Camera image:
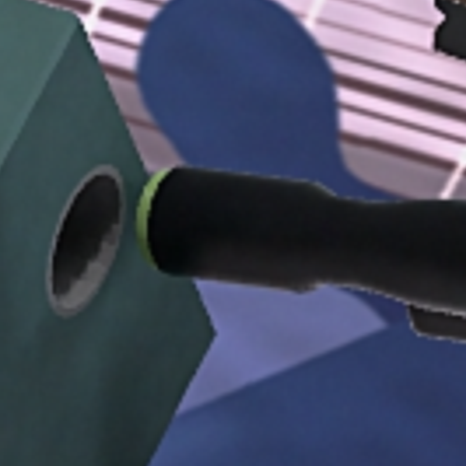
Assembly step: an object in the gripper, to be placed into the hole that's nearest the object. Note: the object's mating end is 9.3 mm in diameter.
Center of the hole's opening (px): (86, 240)
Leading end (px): (162, 218)
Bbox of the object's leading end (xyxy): [132, 164, 191, 273]
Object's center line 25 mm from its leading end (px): (419, 251)
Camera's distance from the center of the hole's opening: 46.0 cm
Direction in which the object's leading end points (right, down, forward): [-0.85, -0.10, 0.51]
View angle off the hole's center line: 66°
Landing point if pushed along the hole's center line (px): (122, 206)
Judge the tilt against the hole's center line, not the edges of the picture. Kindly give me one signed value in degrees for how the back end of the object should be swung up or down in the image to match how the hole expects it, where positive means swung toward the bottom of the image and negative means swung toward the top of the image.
+9°
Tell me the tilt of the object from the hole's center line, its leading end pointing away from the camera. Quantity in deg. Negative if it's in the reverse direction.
9
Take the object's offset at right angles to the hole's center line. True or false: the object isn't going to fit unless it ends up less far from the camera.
True
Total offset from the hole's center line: 6 mm
